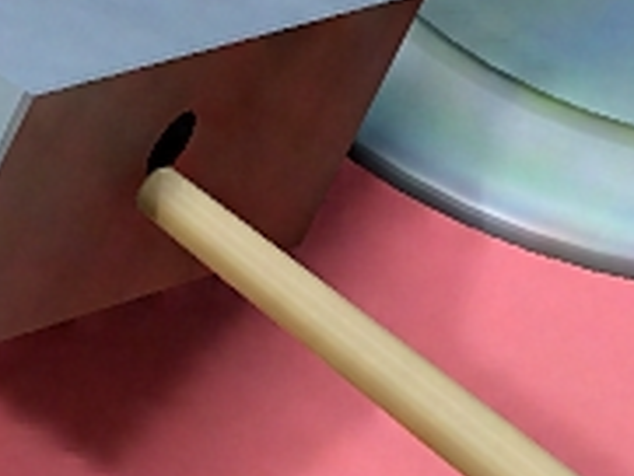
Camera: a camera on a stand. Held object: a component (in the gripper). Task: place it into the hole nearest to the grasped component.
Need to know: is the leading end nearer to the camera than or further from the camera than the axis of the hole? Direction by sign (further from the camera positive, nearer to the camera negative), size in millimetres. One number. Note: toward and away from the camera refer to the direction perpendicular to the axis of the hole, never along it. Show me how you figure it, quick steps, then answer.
Leading end at (149, 183), hole at (170, 144)
Gap along the axis ≈ 2.2 mm
Pushed straight in, it lands at (126, 169)
Its miss has a component of 23.3 px nearer to the camera
Scale that way ≈ 4.14 px/mm
Offset = 23.3 / 4.14 = 5.6 mm
So: -5.6
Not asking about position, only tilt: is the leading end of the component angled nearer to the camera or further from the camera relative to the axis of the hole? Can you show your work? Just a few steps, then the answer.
Leading end at (149, 183)
30 mm back along its center line: (436, 410)
If it were straight, that would be at (449, 382)
The difference has a component of 6.9 px further from the camera
At about 3.71 px/mm, that's 6.9 / 3.71 = 1.9 mm
Its back end leans asin(1.9 / 30) = 4° that way, so its leading end points nearer to the camera
So: Nearer
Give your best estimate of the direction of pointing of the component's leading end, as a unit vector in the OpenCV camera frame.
[-0.76, -0.60, 0.27]
